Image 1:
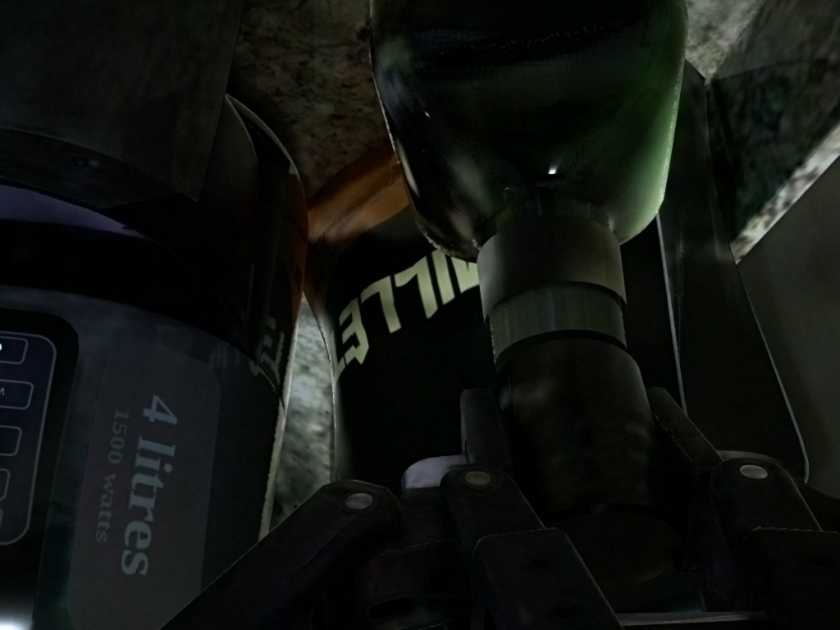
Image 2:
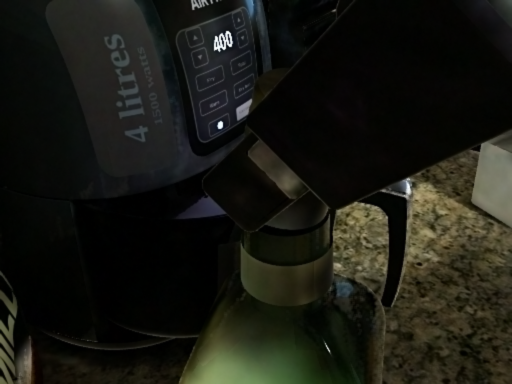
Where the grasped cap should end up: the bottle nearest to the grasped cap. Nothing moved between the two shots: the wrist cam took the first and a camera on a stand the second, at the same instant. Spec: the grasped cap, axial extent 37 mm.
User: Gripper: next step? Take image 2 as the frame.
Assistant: Tilt the grasped cap's back end 13° to the left and 5° away from the viewer, pivoting on its leading end. Shift the grasped cap 1.9 mm to the right. Then guide it straight on.
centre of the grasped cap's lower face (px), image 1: [565, 389]
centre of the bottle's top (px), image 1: [560, 362]
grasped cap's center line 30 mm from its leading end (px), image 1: [589, 517]
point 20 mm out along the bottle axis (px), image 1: [572, 453]
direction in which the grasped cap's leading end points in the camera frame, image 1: [-0.01, -0.71, 0.71]
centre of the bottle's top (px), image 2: [286, 210]
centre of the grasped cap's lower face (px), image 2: [280, 196]
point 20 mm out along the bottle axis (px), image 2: [286, 155]
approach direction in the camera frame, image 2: [0.03, 0.85, 0.53]
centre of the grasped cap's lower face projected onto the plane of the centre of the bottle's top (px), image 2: [280, 210]
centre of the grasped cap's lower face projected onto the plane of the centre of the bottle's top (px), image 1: [562, 366]
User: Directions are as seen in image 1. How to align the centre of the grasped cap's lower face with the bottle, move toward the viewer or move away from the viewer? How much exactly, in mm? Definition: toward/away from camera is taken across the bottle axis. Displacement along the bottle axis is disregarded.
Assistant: toward, 1.9 mm
